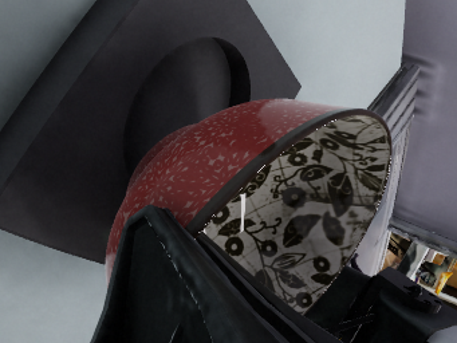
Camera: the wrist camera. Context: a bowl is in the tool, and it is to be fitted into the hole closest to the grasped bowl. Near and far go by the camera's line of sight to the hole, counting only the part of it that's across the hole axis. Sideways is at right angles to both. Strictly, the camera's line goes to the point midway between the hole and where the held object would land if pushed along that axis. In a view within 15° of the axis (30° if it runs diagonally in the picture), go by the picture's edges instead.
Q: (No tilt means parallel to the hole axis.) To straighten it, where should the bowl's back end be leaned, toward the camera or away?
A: It should be leaned away from the camera.
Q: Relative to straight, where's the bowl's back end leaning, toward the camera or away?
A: It's leaning toward the camera.
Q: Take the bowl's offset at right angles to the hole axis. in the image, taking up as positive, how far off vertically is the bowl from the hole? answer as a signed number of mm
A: -23.6 mm
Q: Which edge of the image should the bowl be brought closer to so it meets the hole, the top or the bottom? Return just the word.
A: top
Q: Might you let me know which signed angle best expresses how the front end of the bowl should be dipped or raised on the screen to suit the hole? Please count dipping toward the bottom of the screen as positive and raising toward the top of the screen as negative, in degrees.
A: +8°
